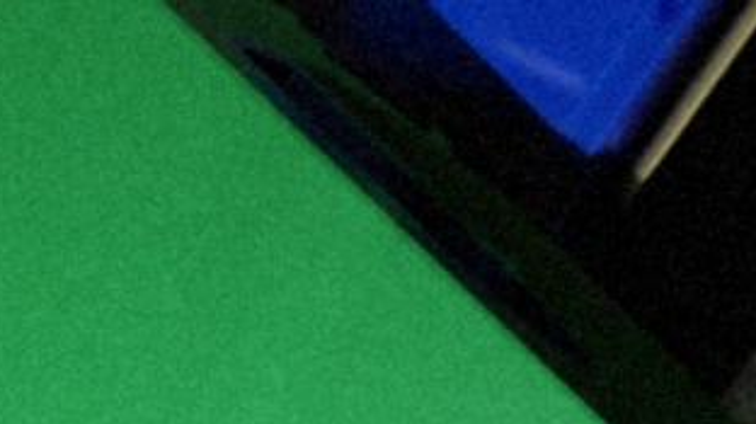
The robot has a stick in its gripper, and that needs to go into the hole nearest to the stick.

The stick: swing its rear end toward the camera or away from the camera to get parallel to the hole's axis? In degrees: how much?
4° toward

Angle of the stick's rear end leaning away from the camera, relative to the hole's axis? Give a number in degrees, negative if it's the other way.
4

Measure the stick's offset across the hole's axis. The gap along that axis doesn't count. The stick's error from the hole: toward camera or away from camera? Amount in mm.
Away from camera, 9.8 mm.

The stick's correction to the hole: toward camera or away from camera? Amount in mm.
Toward camera, 9.8 mm.

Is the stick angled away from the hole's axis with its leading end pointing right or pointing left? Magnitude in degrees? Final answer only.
6° right

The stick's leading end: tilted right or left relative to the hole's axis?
right
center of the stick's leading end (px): [447, 149]
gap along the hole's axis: 3.7 mm
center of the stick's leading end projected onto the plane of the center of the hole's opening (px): [421, 179]
